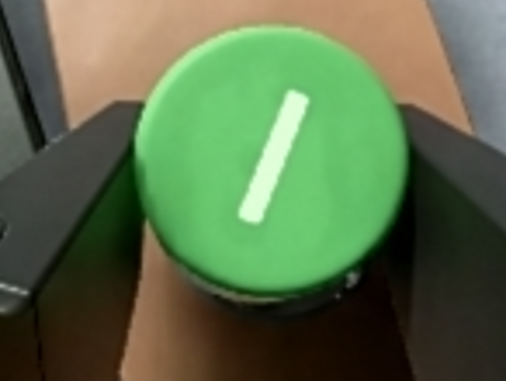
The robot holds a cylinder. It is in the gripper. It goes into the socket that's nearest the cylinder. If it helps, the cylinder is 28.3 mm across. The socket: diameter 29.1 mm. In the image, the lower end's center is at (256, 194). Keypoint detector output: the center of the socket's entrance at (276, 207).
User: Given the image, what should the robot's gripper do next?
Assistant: Swing the cylinder's tail end 5° up in the image, pivoting on its lower end. Shift the cylinder 2.9 mm right and 1.1 mm down in the image. Then slide it straight in.
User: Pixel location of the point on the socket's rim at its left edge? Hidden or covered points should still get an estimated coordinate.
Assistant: (167, 208)
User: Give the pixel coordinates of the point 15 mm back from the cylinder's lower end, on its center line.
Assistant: (264, 176)
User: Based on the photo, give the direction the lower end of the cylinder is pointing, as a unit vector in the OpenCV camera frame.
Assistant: [0.01, 0.35, 0.94]
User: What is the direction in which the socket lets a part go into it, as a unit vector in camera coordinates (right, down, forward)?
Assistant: [0.02, 0.44, 0.90]
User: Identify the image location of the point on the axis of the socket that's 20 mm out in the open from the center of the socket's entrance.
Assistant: (290, 169)
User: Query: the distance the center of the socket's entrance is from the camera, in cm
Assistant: 12.4 cm
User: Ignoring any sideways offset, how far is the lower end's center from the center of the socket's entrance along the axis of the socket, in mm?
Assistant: Hard to tell from nearly end-on: probably 1 to 15 mm. A look from the side would settle it.
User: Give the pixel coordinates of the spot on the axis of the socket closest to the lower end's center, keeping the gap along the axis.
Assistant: (278, 201)
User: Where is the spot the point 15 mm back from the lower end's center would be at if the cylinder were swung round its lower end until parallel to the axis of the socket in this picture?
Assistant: (264, 164)
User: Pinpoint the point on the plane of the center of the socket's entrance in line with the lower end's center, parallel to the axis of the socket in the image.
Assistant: (255, 199)
